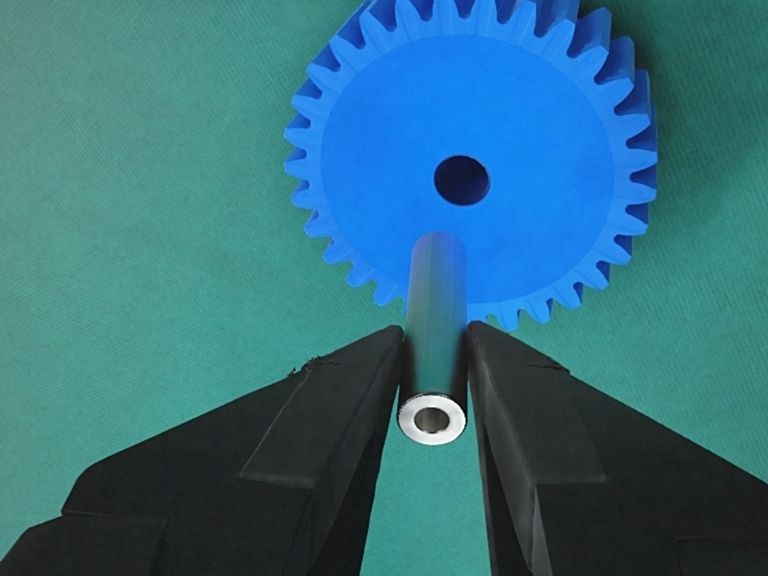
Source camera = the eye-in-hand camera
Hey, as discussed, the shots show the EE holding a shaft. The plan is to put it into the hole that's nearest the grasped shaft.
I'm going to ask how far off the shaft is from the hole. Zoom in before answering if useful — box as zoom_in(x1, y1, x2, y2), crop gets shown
zoom_in(240, 50, 590, 400)
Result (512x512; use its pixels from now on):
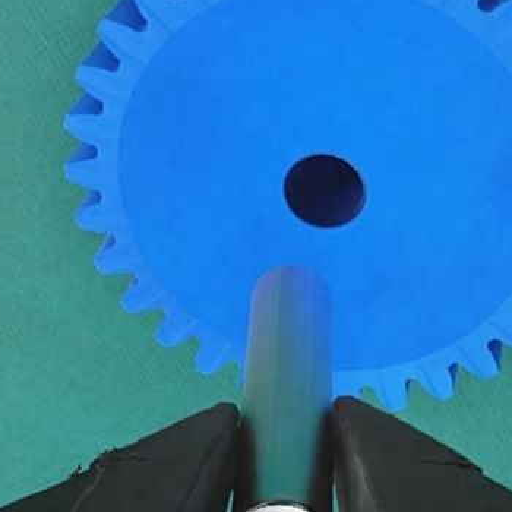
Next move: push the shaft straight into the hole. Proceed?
No. Swing the shaft's tail end 9° left, pivoting on its leading end. Shift the shaft 0.08 cm left and 0.35 cm away from the camera. Then guide it straight in.
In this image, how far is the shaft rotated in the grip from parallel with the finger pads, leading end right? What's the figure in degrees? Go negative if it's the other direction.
0
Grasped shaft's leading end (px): (292, 298)
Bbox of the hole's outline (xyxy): [286, 155, 363, 226]
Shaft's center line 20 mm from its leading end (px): (288, 375)
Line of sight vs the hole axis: 28°
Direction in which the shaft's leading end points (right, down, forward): [0.08, -0.56, 0.82]
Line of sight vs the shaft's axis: 32°
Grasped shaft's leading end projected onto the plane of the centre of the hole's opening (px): (334, 176)
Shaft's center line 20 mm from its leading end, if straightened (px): (265, 372)
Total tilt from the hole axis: 9°
